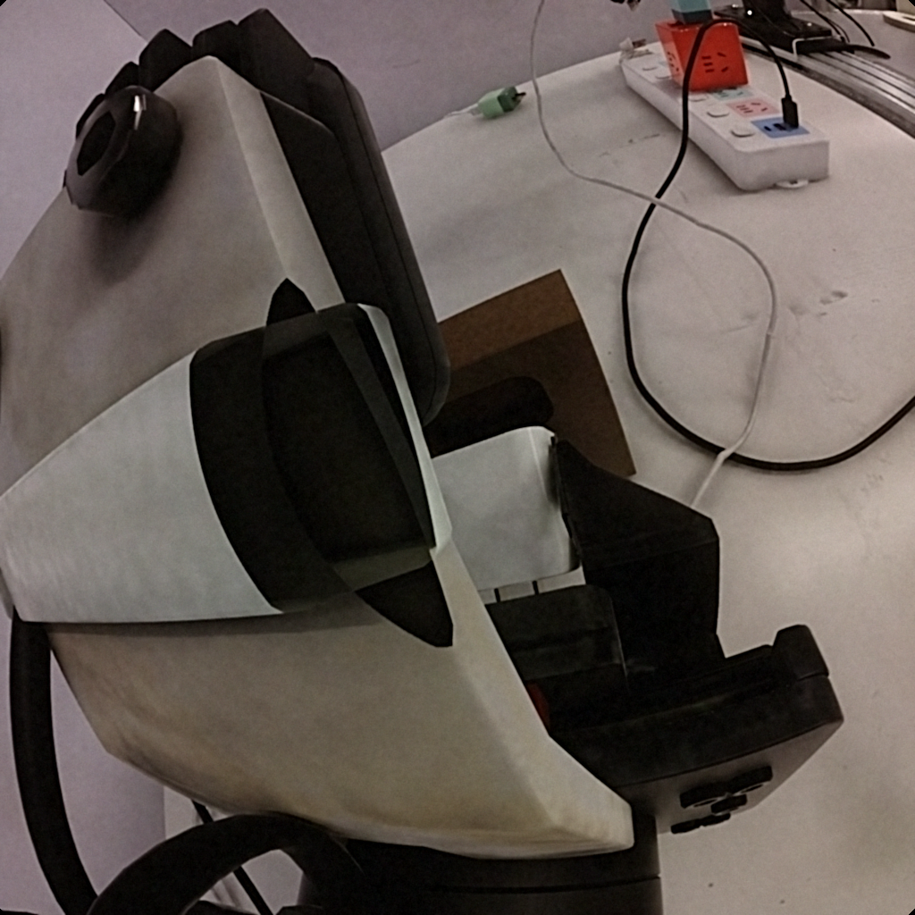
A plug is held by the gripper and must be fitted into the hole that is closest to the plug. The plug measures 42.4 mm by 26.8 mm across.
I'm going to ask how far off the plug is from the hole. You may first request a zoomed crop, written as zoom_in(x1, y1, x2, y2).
zoom_in(320, 300, 660, 640)
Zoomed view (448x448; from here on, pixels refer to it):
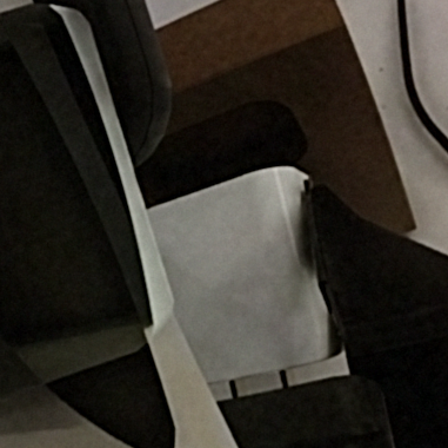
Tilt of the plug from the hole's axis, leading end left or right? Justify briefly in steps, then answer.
Leading end at (220, 199)
30 mm back along its center line: (248, 320)
If it were straight, that would be at (236, 313)
The difference has a component of 11.4 px right
At about 4.42 px/mm, that's 11.4 / 4.42 = 2.6 mm
Its tail end leans asin(2.6 / 30) = 5° that way, so its leading end points left
So: left
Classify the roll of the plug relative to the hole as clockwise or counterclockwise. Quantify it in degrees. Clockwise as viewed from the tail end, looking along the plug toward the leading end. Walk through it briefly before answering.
Across its leading end, its midline runs from (147, 223) to (301, 171)
Matched to the hole, that would run from (145, 223) to (303, 172)
So it's rolled about 4° counterclockwise
So: 4 deg counterclockwise
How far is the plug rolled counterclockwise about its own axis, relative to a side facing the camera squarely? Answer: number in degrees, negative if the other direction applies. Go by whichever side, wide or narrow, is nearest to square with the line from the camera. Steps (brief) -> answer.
Across its leading end, its midline runs from (147, 223) to (301, 171)
Square to the camera, that would run from (136, 219) to (304, 178)
So it's rolled about 22° counterclockwise
So: +22
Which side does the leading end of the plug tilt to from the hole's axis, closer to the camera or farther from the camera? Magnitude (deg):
20 deg closer
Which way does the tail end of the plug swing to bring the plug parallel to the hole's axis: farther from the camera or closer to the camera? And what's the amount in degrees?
20 deg closer
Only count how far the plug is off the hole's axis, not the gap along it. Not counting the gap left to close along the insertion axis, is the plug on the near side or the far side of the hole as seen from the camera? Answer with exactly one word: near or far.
far
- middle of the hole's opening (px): (215, 157)
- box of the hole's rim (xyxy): [123, 100, 308, 205]
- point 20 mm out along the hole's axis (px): (226, 230)
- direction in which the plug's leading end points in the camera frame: [-0.21, -0.95, 0.23]
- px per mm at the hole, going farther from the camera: 2.5
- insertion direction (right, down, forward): [-0.09, -0.84, 0.54]
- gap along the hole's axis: 6.5 mm
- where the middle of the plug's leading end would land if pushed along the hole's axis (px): (217, 177)
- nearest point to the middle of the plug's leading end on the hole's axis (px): (218, 180)
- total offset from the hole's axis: 8.1 mm
